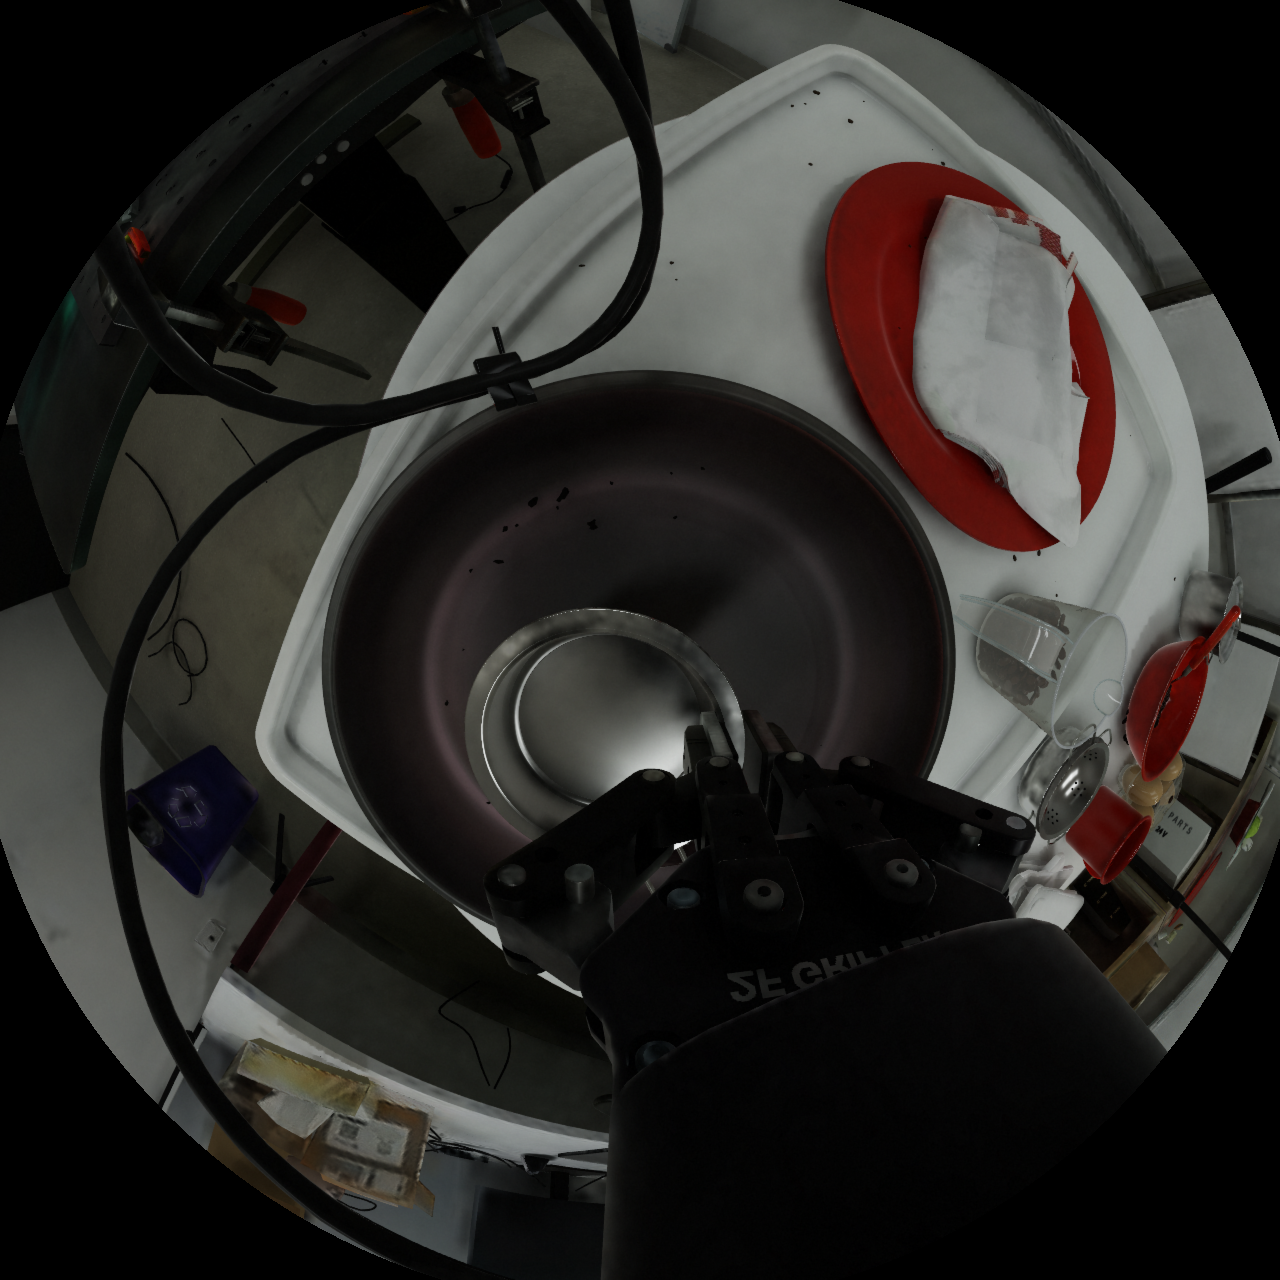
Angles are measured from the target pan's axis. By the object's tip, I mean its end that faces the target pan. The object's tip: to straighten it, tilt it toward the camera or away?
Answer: Toward, by 5°.
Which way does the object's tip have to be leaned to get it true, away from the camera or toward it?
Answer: Toward
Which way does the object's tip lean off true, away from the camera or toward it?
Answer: Away
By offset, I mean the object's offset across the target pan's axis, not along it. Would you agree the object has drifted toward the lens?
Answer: Yes
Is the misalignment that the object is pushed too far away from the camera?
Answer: No
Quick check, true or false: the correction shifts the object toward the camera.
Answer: False
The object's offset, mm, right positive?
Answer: -16.2 mm
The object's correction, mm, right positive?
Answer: 16.2 mm
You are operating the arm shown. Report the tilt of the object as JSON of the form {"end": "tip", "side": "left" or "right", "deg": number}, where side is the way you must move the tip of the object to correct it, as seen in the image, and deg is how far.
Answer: {"end": "tip", "side": "left", "deg": 5}
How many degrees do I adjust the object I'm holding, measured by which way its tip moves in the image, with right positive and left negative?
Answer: -5°
